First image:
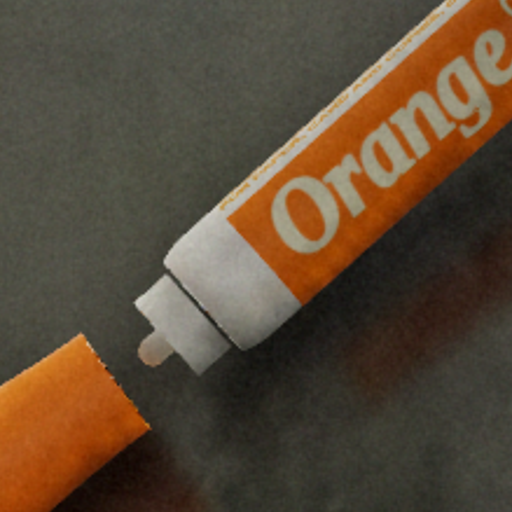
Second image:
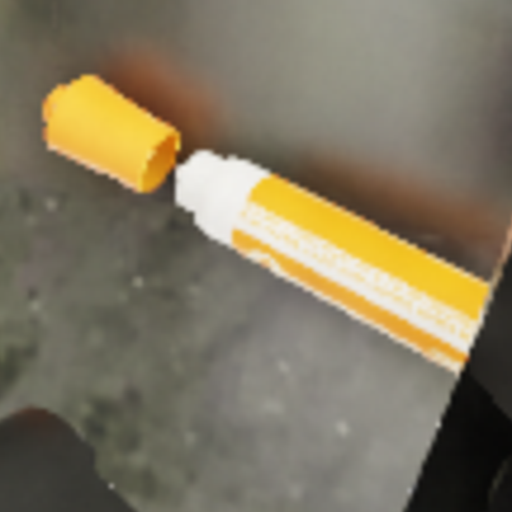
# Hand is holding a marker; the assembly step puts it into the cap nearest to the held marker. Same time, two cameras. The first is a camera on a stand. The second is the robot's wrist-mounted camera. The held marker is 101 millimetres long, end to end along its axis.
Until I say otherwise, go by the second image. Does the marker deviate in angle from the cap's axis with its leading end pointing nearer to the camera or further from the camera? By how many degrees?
Further, 6°
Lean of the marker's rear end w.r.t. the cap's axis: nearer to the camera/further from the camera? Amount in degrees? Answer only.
Nearer, 6°
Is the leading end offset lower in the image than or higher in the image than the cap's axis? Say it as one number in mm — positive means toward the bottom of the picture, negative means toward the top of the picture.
-0.3
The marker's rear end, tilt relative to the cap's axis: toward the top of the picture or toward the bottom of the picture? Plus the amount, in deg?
Up, 1°
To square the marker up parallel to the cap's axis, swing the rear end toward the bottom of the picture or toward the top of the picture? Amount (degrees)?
Down, 1°
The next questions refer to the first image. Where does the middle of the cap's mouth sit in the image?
(115, 381)
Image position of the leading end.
(142, 360)
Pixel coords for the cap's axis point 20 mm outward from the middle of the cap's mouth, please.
(242, 288)
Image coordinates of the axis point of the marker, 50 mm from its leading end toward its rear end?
(435, 98)
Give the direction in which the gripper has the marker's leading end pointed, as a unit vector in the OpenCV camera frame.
[-0.74, 0.67, 0.01]
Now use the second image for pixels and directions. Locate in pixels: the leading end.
(177, 169)
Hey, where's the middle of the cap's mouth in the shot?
(159, 161)
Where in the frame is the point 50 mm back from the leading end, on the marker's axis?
(388, 282)
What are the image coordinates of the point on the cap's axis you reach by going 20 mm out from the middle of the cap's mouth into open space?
(239, 206)
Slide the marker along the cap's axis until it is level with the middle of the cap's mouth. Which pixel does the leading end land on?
(160, 160)
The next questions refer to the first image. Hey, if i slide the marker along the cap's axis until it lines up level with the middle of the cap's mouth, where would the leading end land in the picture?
(115, 380)
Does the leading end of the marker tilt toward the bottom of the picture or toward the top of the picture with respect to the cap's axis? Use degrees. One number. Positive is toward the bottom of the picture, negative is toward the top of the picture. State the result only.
+6
